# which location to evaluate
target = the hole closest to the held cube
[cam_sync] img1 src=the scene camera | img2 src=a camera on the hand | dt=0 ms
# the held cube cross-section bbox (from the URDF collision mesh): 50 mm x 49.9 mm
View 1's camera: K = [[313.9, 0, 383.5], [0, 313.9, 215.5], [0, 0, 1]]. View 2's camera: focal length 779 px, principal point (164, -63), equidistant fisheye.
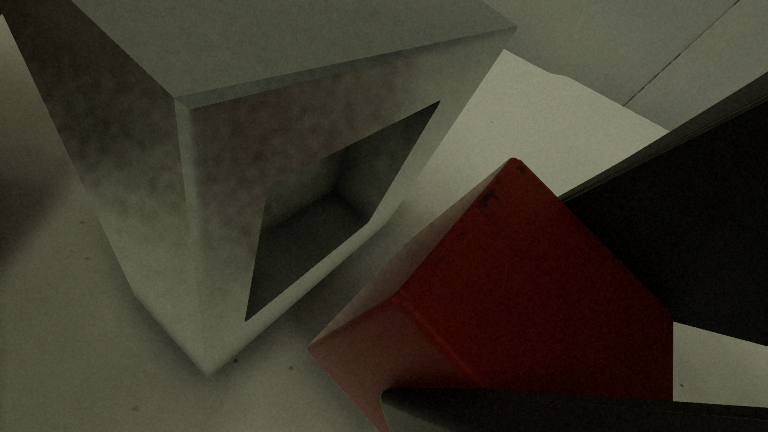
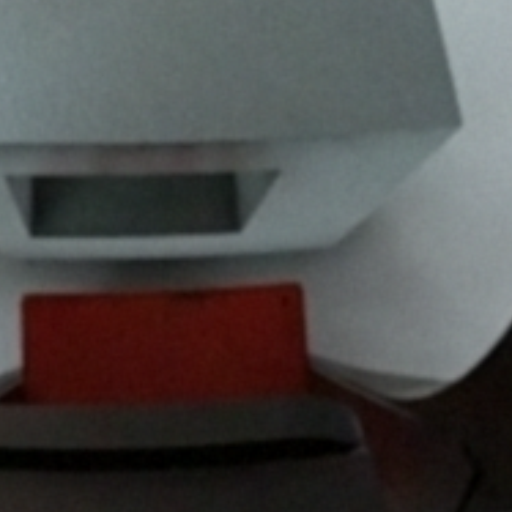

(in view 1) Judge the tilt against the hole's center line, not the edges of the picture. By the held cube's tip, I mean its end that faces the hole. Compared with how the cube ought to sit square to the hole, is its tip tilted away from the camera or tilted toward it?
Toward it

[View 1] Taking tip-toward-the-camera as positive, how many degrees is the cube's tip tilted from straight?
6.1 degrees

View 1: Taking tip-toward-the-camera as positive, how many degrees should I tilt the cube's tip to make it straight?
-6.1 degrees

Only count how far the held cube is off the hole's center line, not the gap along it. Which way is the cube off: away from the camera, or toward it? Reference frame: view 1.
away

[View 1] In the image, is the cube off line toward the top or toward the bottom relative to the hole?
Toward the top

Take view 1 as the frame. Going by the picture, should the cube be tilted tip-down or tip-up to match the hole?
tip-down

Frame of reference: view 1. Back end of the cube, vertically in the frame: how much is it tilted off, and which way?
4.5°, down

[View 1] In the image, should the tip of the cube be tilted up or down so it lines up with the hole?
down
